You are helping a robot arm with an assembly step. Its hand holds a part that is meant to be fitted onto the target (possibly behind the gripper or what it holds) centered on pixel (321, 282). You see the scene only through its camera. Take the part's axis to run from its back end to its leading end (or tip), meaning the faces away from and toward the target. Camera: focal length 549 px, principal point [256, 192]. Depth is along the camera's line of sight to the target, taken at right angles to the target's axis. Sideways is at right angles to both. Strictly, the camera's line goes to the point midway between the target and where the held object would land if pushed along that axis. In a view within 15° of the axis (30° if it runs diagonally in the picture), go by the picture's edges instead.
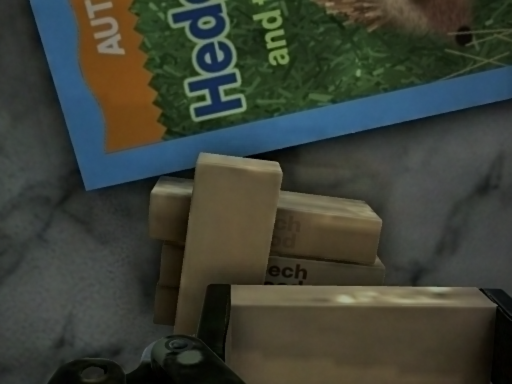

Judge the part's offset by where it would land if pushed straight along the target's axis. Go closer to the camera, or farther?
Closer.
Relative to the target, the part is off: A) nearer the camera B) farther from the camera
B
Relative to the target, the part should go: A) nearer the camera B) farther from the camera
A
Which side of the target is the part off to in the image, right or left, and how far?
Right, 2.1 mm
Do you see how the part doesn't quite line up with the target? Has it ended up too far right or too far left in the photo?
It's ended up too far right.
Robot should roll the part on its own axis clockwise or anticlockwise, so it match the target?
clockwise
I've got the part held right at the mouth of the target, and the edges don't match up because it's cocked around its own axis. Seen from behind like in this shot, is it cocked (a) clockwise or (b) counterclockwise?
b
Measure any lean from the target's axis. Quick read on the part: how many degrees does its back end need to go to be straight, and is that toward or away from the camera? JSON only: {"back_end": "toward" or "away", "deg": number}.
{"back_end": "away", "deg": 4}
